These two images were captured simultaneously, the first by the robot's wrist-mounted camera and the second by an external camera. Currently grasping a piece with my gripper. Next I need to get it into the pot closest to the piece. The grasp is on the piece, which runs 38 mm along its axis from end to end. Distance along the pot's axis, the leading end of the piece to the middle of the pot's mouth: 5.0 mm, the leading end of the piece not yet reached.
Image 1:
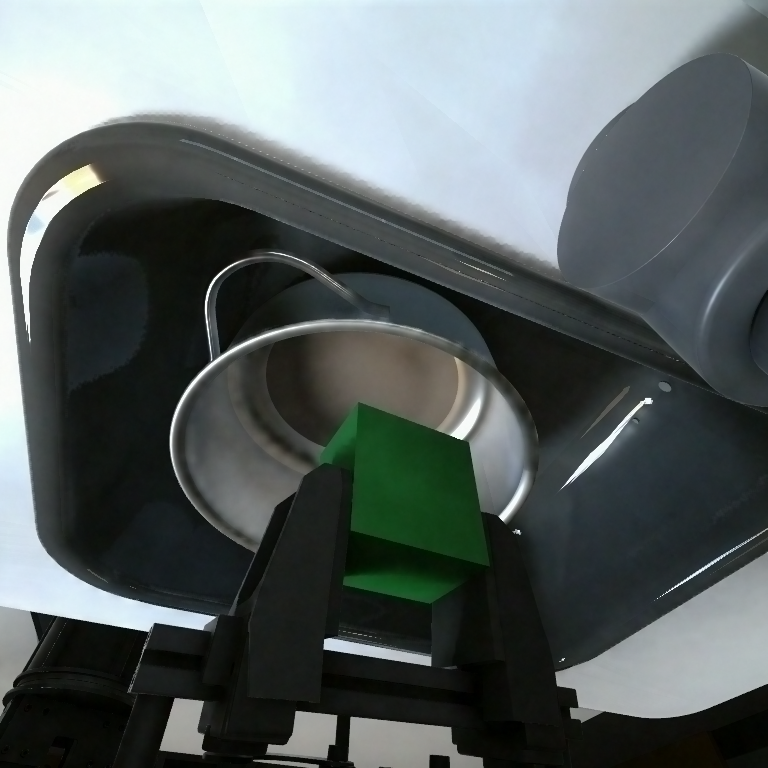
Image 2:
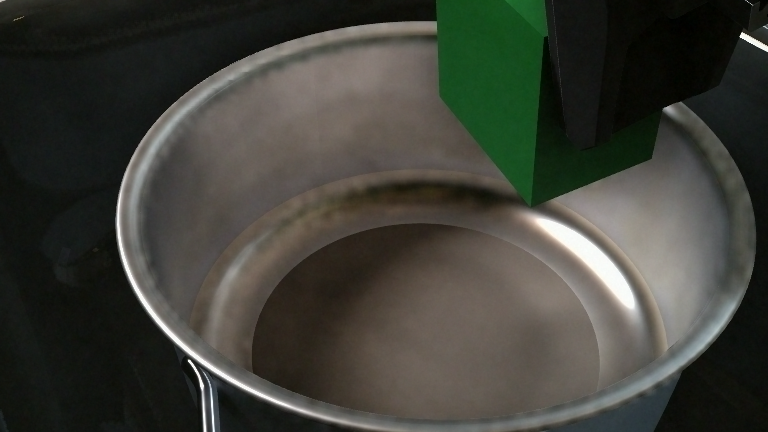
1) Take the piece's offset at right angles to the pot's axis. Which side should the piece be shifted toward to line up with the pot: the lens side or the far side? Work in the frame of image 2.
the lens side
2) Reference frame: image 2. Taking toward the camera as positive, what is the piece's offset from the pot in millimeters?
-11.1 mm
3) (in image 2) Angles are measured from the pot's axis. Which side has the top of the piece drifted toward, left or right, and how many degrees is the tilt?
Left, 3°
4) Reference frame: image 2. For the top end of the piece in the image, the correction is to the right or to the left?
right
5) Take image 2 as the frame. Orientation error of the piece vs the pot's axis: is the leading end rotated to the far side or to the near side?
far side
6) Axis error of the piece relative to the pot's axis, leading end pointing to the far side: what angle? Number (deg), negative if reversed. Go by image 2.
6
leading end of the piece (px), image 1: [393, 448]
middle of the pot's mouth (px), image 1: [355, 479]
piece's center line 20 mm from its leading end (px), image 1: [394, 507]
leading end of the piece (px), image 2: [540, 126]
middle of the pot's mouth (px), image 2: [431, 170]
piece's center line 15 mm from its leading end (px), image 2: [544, 65]
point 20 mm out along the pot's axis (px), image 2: [434, 84]
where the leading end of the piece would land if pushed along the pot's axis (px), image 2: [537, 146]
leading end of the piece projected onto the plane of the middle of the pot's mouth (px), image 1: [393, 436]
